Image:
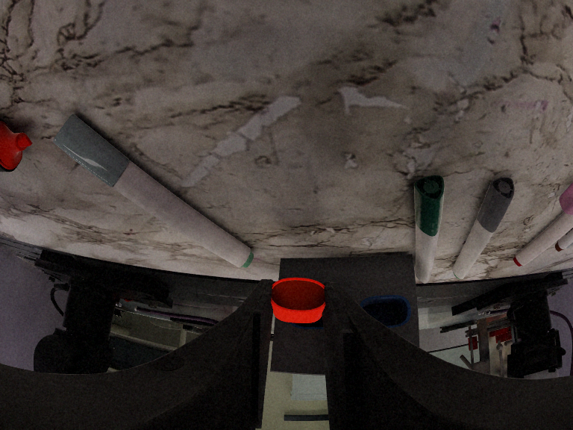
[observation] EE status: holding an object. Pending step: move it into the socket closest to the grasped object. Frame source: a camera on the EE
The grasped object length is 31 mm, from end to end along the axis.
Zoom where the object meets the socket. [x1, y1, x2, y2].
[250, 250, 360, 360]
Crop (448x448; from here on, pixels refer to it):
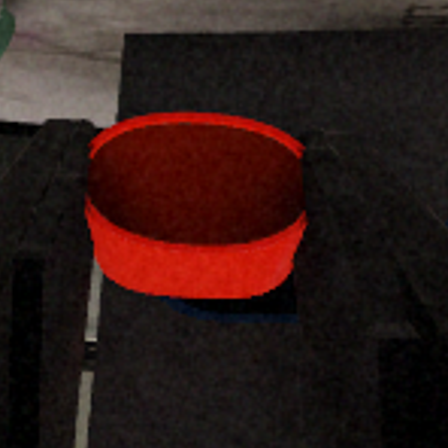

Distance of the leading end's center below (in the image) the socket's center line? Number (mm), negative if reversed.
0

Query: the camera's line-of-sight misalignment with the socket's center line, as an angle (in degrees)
11.3°

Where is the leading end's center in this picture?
[195, 236]

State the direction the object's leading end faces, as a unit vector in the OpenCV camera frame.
[0.03, 0.52, 0.85]

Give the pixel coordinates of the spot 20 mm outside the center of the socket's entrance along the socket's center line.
[238, 231]

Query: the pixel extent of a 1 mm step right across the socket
6.9

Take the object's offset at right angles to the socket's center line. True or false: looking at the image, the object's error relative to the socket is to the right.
False

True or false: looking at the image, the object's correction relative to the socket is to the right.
True

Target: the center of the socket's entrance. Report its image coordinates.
[256, 256]

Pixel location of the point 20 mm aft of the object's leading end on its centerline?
[196, 203]

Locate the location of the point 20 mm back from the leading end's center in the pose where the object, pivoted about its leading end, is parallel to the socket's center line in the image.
[165, 204]

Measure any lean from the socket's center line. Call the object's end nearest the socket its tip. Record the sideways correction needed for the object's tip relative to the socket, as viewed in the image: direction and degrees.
Right, 10.1°

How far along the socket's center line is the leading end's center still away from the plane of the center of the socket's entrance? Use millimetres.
Unclear when looking along the axis: roughly 14 to 30 mm. A side view would help.
